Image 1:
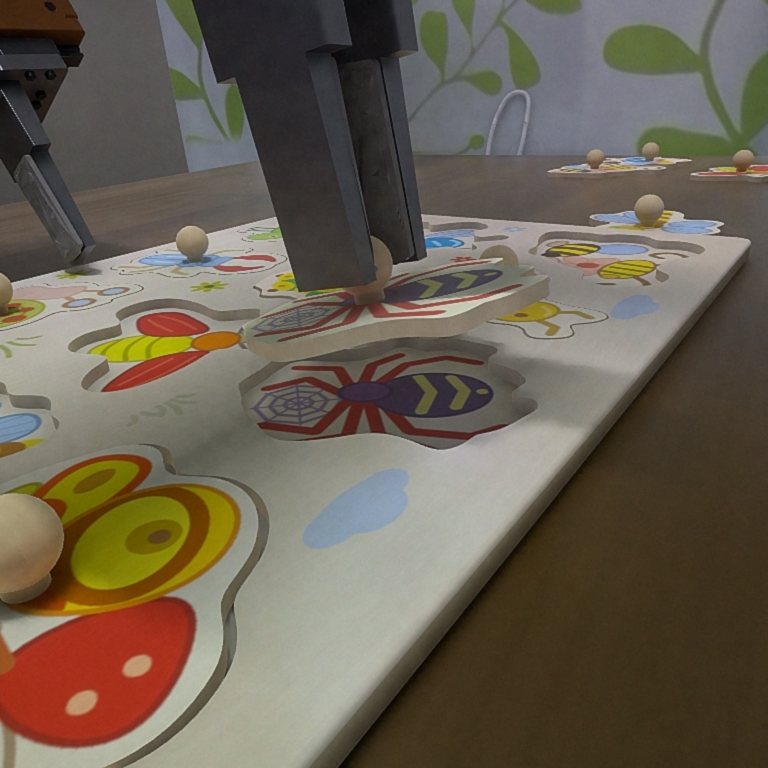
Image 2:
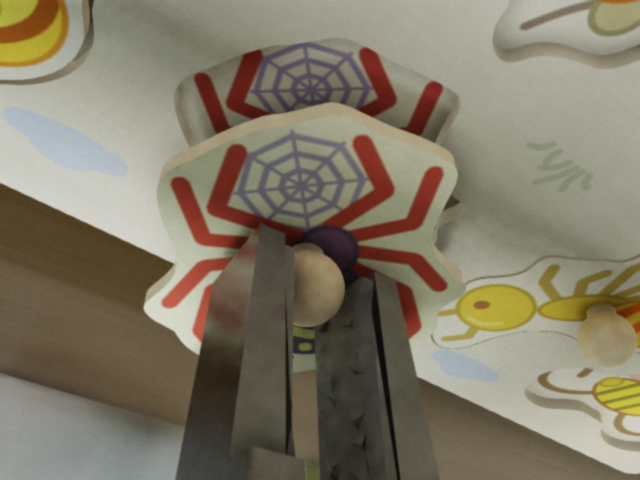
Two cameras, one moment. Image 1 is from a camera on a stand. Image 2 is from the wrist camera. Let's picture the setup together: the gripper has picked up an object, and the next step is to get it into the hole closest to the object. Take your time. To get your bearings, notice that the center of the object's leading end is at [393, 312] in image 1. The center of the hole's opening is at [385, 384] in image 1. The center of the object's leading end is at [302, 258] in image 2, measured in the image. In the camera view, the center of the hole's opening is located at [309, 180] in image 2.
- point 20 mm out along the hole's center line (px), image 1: [380, 297]
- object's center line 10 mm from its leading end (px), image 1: [382, 265]
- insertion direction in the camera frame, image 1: [0.05, 0.91, 0.41]
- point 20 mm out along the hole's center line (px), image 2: [298, 266]
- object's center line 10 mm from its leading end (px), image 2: [302, 301]
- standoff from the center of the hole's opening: 17 mm
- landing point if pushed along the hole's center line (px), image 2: [310, 189]
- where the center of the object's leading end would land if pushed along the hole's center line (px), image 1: [396, 383]
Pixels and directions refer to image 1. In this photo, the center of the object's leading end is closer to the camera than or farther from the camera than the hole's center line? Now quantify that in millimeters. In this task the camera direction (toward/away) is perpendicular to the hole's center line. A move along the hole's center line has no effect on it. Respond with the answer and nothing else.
0 mm
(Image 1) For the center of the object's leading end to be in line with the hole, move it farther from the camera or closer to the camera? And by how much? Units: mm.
0 mm
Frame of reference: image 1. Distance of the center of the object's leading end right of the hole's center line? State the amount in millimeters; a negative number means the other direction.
2
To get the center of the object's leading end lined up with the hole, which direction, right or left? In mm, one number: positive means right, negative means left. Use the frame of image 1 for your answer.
-2
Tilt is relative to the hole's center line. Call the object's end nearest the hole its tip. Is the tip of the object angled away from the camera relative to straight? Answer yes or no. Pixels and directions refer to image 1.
no
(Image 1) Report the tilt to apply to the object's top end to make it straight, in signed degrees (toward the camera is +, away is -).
+6.3°
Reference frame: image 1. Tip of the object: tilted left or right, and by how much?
Right by 9.5°
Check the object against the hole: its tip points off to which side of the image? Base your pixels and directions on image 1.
Right
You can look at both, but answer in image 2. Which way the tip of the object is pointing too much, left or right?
It points too much to the left.
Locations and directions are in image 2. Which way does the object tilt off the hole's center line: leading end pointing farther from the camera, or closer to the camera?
farther
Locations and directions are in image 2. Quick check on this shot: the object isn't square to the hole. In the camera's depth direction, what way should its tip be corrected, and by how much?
Toward the camera, 9.8°
